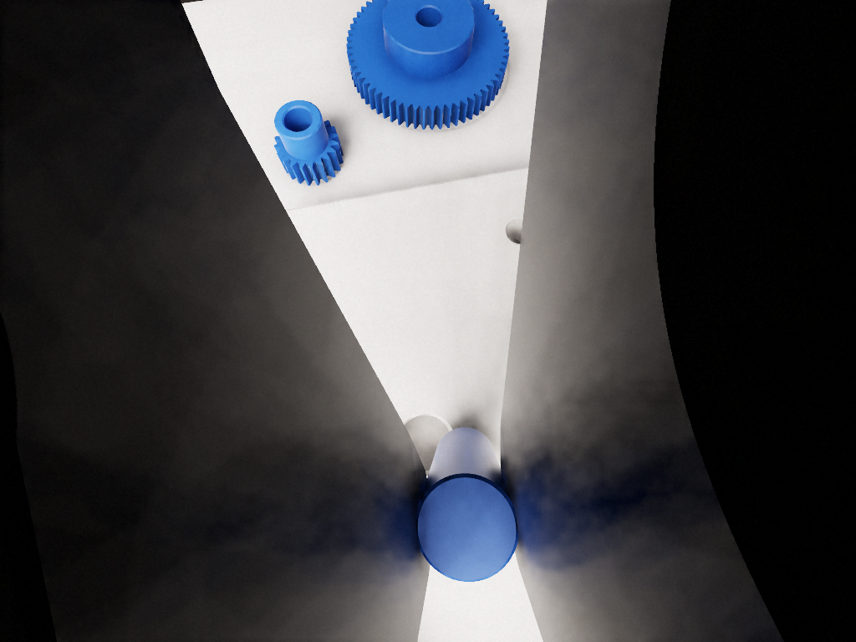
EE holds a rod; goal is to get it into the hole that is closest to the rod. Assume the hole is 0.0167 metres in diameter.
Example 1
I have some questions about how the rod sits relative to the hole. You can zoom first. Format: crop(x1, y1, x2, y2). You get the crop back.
crop(370, 340, 580, 550)
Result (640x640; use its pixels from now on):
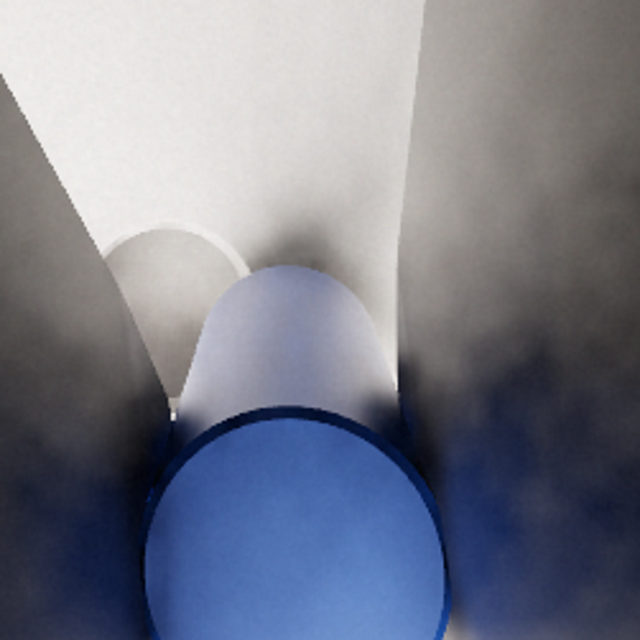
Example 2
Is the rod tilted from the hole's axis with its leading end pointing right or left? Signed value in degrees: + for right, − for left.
6
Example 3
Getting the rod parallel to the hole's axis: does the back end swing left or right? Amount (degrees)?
Right, 6°
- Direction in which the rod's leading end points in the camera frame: [0.08, 0.10, 0.99]
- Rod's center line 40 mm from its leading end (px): [291, 508]
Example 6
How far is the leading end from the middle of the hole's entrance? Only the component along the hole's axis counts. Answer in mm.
Can't tell exactly from nearly end-on: probably 0 to 6 mm. A side view would settle it.
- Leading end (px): [289, 356]
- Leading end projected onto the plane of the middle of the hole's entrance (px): [285, 354]
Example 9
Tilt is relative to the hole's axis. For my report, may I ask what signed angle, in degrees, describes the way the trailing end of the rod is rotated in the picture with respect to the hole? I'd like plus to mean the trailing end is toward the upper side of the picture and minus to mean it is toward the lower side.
-9°
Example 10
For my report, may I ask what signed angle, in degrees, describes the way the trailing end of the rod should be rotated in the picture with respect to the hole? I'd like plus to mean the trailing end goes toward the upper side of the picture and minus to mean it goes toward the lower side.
+9°
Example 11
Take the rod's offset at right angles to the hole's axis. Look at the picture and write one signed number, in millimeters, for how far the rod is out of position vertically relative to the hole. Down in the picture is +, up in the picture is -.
+3.4 mm
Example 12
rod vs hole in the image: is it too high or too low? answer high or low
low
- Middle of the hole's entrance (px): [168, 316]
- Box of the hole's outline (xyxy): [77, 222, 259, 412]
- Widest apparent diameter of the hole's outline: 190 px
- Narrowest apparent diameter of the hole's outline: 181 px
